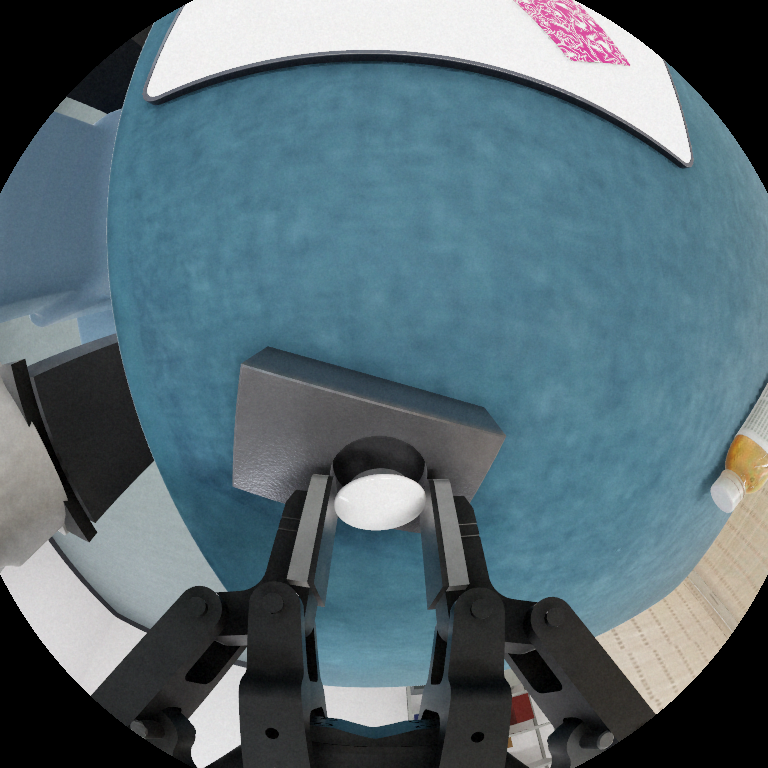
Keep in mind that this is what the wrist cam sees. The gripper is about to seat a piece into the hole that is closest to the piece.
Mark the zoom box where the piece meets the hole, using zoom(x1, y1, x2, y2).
zoom(290, 400, 460, 570)
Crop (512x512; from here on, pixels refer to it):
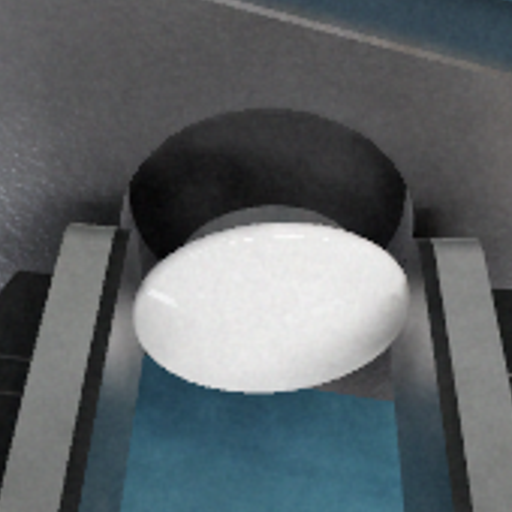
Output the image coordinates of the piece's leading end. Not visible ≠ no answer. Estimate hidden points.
[267, 265]
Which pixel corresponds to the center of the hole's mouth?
[267, 234]
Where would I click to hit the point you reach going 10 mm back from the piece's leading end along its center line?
[274, 339]
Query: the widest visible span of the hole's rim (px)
292
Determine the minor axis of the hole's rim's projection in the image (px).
227
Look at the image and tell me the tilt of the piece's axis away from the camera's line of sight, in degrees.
50.9
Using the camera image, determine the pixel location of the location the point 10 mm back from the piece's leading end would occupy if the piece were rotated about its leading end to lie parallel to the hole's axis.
[267, 328]
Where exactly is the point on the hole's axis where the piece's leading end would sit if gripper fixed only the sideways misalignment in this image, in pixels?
[267, 261]
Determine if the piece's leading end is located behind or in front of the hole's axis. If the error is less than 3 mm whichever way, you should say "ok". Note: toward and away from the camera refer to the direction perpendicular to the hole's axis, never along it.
ok
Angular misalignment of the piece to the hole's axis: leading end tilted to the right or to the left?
Left
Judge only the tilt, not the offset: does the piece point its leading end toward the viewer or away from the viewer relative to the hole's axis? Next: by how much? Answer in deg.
10.9 degrees toward
